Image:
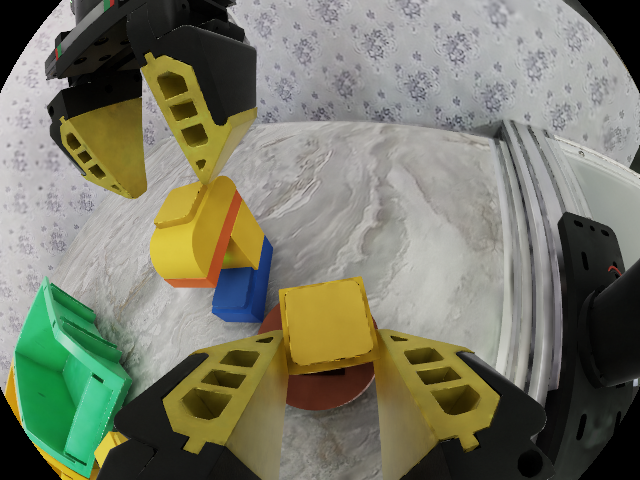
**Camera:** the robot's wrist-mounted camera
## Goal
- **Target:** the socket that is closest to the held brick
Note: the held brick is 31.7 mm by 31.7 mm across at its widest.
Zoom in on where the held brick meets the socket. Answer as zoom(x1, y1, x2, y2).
zoom(210, 240, 400, 430)
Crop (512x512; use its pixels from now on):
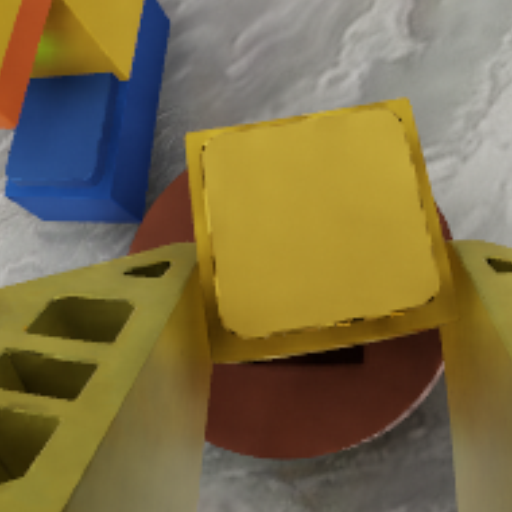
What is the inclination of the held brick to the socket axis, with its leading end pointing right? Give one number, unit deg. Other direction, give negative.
-10
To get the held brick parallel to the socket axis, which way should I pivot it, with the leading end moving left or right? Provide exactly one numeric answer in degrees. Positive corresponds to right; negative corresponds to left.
10
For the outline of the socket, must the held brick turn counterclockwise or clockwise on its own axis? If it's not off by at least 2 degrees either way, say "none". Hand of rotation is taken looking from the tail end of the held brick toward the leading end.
Clockwise
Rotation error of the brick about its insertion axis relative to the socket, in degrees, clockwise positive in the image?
-10
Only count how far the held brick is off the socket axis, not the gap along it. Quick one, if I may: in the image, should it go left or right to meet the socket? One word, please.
left
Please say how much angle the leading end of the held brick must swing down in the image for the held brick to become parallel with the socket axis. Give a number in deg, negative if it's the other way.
6
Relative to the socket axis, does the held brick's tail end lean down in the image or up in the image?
Down
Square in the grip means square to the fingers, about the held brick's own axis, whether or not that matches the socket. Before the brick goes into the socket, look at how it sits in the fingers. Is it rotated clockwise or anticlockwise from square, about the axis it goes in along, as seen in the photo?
It's rotated anticlockwise from square.
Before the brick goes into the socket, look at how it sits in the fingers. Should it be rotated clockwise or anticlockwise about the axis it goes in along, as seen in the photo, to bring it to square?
It should be rotated clockwise.
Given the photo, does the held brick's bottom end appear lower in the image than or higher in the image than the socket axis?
Higher
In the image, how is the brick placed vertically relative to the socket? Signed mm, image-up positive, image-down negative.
+1.4 mm
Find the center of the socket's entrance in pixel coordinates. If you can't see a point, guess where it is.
x=280, y=285
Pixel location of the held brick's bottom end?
x=318, y=266
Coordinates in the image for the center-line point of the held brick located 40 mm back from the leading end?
x=316, y=224
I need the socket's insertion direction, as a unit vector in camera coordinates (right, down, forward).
[0.21, 0.59, 0.78]
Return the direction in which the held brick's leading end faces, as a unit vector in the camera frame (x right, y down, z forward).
[0.04, 0.52, 0.85]
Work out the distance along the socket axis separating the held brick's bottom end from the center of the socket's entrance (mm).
8.7 mm
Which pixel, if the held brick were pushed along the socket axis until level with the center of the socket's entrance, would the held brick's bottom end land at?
x=326, y=276
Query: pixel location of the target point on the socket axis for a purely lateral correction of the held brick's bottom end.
x=269, y=275
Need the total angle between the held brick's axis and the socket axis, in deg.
12 degrees
